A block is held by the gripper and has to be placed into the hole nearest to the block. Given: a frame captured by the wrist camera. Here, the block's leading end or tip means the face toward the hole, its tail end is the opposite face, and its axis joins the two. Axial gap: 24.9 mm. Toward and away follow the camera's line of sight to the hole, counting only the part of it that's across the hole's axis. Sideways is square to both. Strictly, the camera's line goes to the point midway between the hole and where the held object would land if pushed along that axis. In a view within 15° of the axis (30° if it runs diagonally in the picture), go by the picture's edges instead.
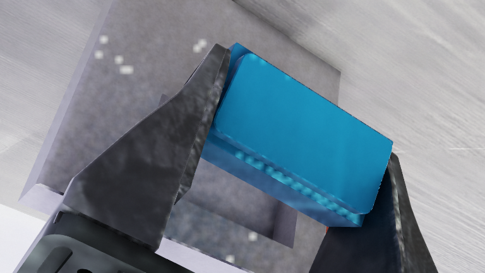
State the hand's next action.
Tilt the block's tail end 7° toward the top of the picture and 17° further from the camera, pivoting on its leading end. Roll it 4° anticlockwise, as seen from its tail end. Shift the block 2.3 mm nearer to the camera. Then push it straight in.

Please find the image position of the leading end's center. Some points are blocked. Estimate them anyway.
[273, 145]

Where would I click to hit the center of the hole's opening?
[228, 172]

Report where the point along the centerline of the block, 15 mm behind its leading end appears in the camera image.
[295, 139]

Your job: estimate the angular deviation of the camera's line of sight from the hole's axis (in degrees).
39

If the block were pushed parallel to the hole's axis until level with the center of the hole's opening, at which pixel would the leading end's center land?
[232, 169]

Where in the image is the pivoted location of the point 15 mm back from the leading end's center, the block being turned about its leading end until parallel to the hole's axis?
[302, 129]
